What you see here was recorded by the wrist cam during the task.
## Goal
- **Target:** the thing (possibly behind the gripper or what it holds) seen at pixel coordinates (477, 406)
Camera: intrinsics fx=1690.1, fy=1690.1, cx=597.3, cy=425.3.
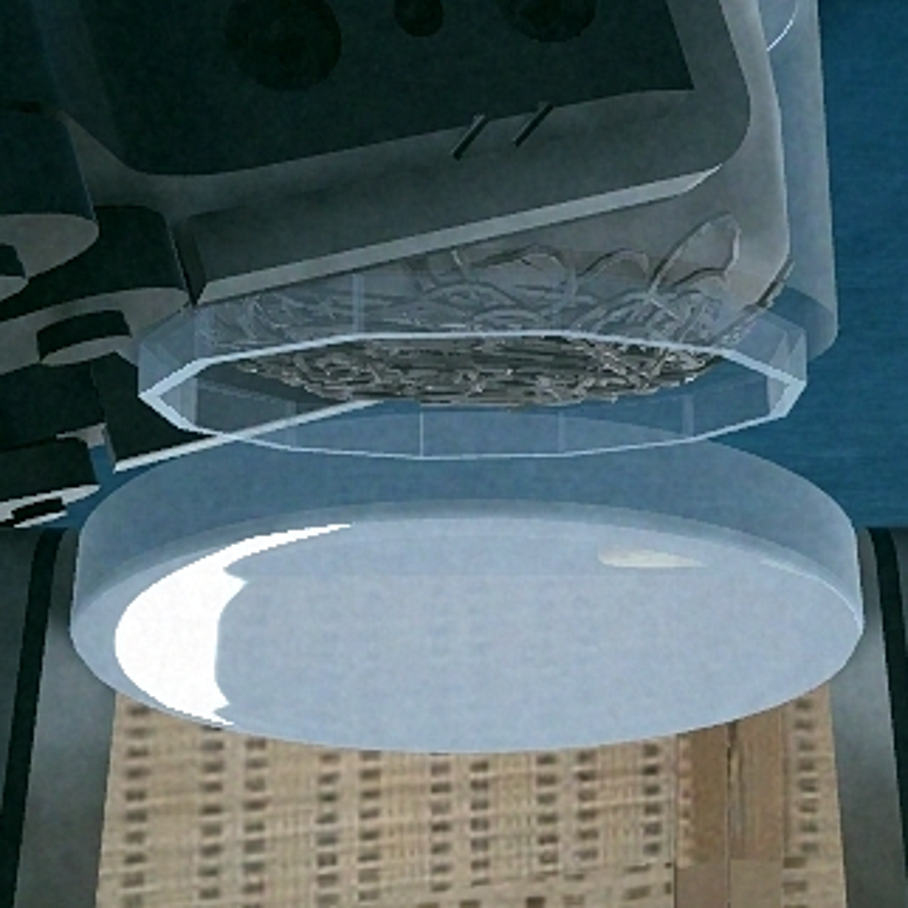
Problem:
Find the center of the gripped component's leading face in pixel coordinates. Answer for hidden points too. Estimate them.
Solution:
(474, 573)
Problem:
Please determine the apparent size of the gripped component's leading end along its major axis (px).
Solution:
776 px
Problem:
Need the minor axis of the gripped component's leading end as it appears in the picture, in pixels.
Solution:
268 px
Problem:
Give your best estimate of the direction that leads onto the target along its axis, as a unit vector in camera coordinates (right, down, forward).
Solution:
[-0.02, -0.98, 0.18]
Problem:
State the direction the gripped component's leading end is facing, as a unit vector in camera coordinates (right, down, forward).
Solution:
[-0.03, -0.91, 0.42]
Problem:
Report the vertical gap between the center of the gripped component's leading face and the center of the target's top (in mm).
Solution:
13.9 mm
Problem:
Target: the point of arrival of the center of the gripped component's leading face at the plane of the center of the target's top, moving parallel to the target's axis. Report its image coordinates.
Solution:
(472, 400)
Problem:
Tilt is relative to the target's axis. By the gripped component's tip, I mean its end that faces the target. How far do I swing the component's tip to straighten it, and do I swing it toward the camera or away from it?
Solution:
14°, toward the camera
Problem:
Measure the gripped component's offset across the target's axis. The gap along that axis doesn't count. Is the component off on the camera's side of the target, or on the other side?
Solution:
the camera's side
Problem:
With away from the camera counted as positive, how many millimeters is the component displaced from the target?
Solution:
-2.3 mm
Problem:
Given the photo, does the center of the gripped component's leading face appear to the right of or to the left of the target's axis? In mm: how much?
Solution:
left, 0.4 mm
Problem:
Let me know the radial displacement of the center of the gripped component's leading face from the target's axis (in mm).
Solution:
2.4 mm
